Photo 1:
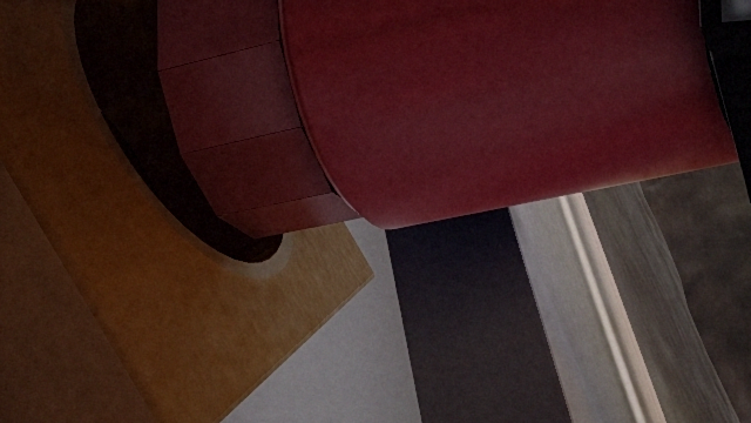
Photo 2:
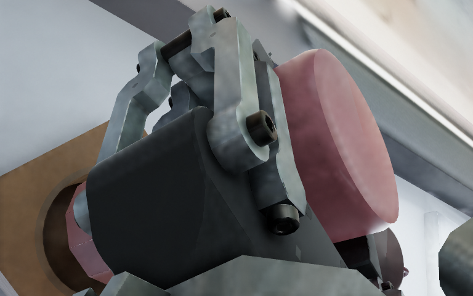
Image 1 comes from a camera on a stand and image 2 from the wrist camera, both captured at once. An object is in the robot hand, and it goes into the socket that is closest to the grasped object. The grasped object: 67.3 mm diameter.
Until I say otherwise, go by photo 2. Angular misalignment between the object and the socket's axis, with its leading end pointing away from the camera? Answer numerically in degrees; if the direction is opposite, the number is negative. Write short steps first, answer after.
If it were straight, the object would be seen about 22° from end-on
It's seen about 40° from end-on
Its tail end leans 40 - 22 = 18° away from the camera, so its leading end points toward the camera
Answer: -18
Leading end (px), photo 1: [232, 93]
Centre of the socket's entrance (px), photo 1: [187, 117]
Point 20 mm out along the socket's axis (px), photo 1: [264, 69]
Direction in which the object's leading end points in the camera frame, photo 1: [-0.93, 0.18, 0.33]
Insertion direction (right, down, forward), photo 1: [-0.83, 0.47, 0.30]
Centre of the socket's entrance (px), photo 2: [111, 231]
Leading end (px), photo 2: [119, 226]
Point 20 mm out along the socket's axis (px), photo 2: [126, 227]
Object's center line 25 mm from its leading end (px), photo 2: [152, 214]
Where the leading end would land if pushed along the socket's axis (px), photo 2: [111, 229]
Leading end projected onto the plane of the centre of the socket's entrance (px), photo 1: [190, 120]
